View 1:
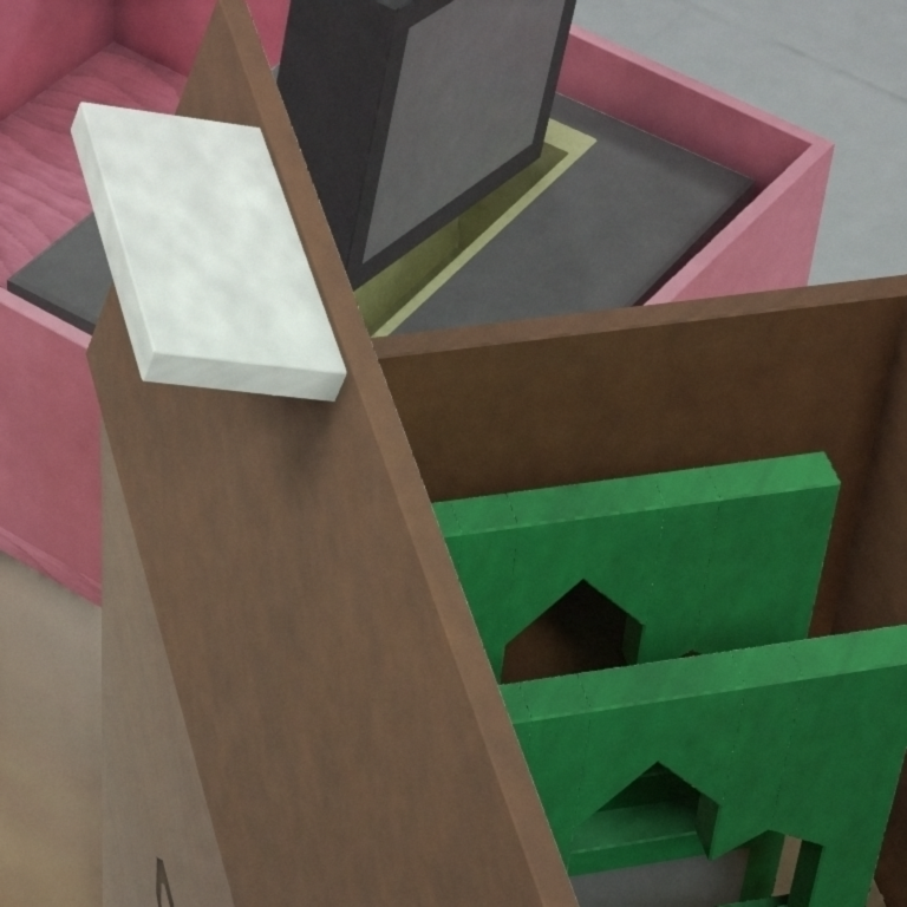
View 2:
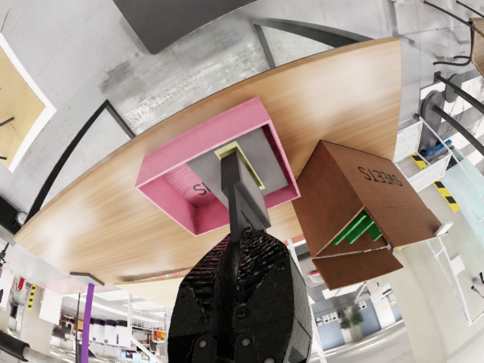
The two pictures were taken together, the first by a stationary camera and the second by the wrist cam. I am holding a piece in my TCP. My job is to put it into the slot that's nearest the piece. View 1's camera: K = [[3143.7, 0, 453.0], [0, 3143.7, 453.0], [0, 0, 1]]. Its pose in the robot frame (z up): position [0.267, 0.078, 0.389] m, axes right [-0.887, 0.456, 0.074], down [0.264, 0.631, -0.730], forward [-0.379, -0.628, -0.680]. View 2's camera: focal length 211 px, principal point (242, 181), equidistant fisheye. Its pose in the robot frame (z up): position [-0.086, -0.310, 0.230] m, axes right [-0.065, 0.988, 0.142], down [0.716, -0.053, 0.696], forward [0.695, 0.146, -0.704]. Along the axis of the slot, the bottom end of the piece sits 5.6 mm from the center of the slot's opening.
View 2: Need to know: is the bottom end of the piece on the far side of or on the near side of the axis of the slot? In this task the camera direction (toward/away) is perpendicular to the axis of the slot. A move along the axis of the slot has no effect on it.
far side
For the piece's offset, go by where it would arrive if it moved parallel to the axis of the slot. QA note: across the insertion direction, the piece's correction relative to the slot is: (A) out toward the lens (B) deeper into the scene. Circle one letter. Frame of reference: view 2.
A
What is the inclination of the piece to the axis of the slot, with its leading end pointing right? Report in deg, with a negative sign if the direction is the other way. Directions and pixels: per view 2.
+1
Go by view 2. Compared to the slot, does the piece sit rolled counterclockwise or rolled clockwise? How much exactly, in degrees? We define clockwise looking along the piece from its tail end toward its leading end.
1° counterclockwise
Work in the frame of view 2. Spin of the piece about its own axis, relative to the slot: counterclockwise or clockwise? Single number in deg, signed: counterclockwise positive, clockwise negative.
+1
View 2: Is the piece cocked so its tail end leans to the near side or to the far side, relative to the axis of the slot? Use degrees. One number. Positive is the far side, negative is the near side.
-9
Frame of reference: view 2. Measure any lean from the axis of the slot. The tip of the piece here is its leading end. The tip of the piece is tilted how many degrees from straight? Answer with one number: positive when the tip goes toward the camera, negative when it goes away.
-9°
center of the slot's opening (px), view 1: (413, 225)
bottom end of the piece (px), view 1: (398, 205)
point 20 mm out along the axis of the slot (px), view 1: (421, 129)
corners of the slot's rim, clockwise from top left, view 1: (245, 303), (469, 108), (569, 153), (351, 355)
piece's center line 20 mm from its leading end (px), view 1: (420, 100)
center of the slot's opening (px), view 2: (242, 171)
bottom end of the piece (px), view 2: (243, 177)
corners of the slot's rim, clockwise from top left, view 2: (218, 155), (236, 146), (262, 185), (246, 192)
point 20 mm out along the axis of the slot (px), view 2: (244, 184)
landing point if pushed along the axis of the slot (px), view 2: (242, 173)
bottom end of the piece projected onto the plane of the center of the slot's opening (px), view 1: (396, 231)
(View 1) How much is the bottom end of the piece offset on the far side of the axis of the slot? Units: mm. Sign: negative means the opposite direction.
-1.9
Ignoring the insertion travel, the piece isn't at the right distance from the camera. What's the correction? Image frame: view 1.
Move it farther from the camera.
